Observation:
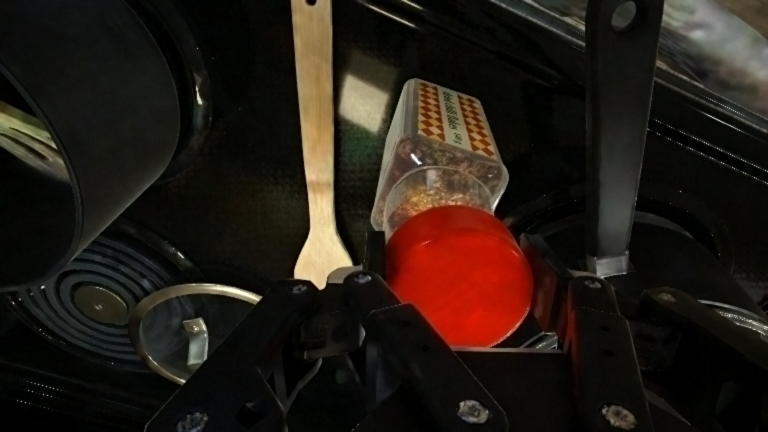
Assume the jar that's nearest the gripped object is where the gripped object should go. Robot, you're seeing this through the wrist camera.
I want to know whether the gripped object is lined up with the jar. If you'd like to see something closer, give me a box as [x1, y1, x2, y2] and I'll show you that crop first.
[280, 130, 540, 390]
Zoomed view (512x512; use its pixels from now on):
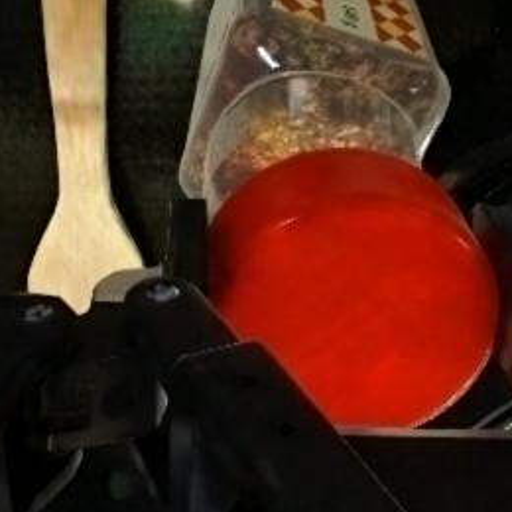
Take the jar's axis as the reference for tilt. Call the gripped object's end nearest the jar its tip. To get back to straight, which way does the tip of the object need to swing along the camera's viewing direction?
Toward the camera
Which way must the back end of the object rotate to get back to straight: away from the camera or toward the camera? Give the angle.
Away from the camera, 9°
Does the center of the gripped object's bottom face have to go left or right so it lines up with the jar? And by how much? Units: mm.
3 mm left
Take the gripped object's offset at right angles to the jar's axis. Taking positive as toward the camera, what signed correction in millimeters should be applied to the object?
+3 mm
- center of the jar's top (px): [314, 220]
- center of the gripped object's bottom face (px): [333, 272]
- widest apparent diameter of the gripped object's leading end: 275 px
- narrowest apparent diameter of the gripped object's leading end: 233 px
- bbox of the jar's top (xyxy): [200, 121, 430, 306]
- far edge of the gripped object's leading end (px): [344, 382]
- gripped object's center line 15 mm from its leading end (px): [345, 312]
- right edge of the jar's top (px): [431, 211]
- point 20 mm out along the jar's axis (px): [318, 280]
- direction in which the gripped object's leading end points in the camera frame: [-0.02, -0.40, 0.92]
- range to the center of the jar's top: 18.4 cm
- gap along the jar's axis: 14 mm
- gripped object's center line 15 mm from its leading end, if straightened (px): [338, 323]
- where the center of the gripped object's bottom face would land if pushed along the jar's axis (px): [329, 231]
